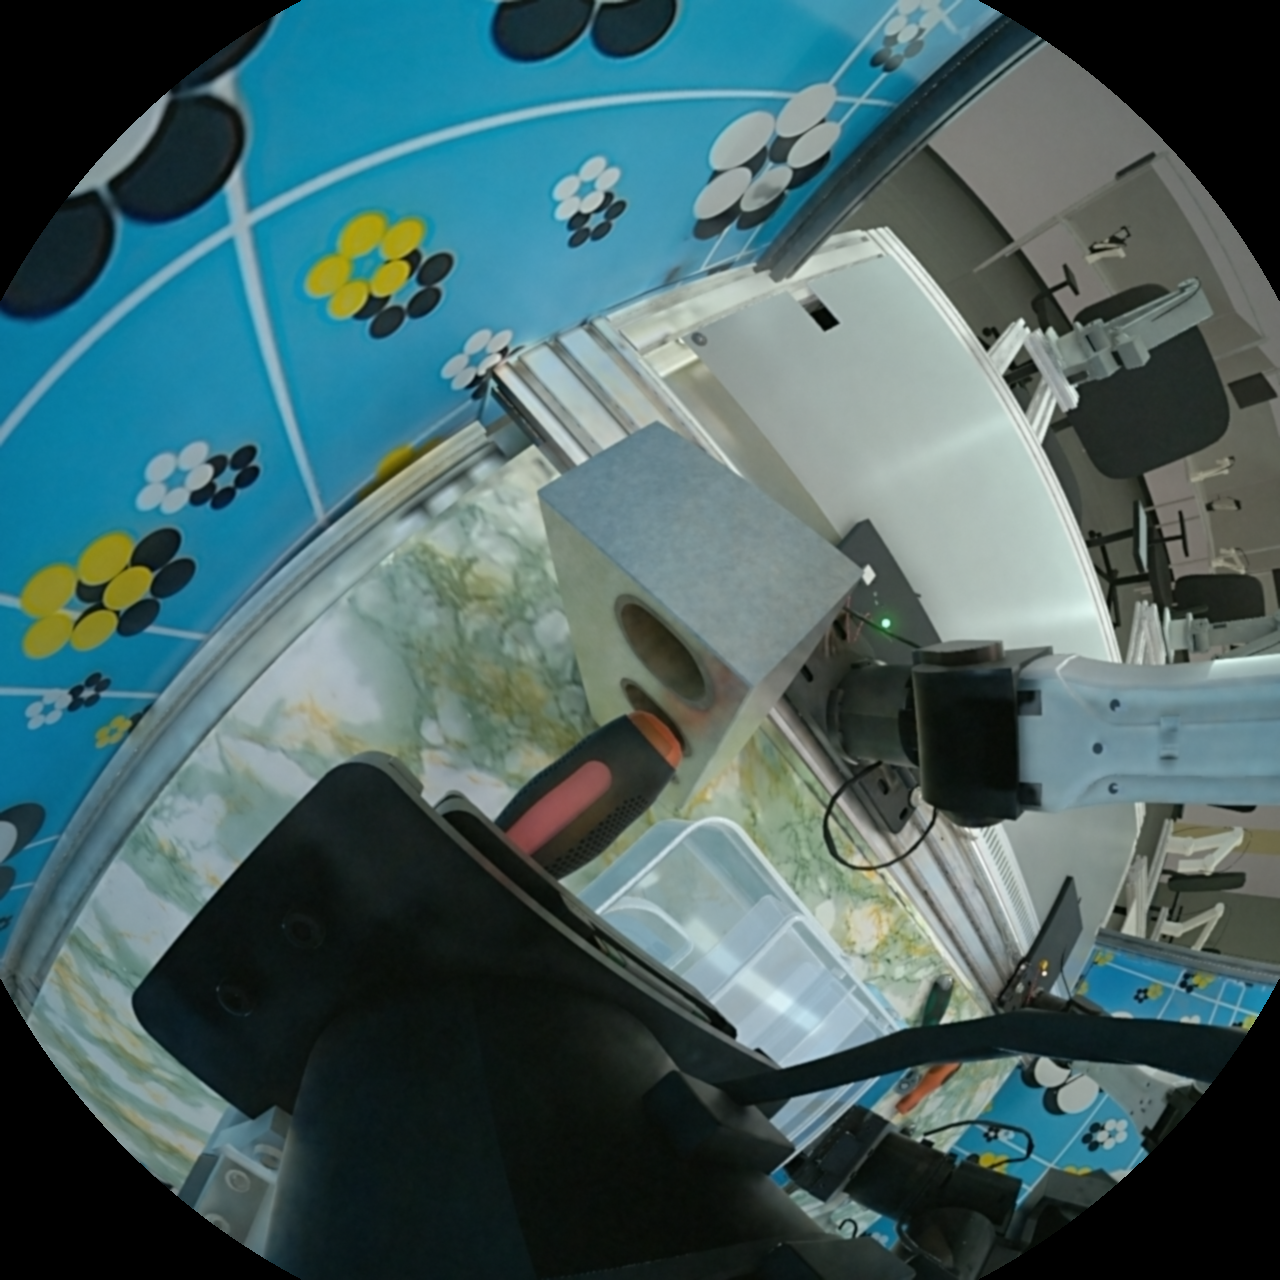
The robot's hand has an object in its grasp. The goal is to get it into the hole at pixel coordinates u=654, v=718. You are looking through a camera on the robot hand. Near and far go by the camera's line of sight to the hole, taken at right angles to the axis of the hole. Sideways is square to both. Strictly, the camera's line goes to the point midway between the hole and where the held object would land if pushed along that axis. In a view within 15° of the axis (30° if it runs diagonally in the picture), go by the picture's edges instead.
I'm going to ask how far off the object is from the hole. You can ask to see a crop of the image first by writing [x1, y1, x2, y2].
[500, 620, 830, 950]
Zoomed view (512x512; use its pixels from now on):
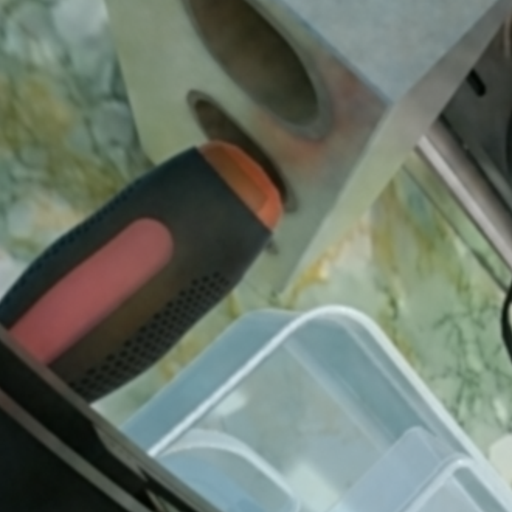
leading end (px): (260, 167)
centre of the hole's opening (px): (240, 152)
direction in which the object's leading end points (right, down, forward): [0.75, -0.66, 0.11]
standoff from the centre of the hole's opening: 3 mm
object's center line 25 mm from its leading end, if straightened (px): (160, 255)
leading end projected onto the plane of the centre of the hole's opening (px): (273, 155)
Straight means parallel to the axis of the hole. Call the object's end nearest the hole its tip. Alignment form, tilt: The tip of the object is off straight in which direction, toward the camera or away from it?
The tip is off straight by 12.3° toward the camera.
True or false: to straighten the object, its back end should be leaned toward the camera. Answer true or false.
true
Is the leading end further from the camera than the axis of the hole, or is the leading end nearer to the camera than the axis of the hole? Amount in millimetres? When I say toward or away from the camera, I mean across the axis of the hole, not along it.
19 mm nearer
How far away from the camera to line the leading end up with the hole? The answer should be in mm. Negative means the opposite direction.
+19
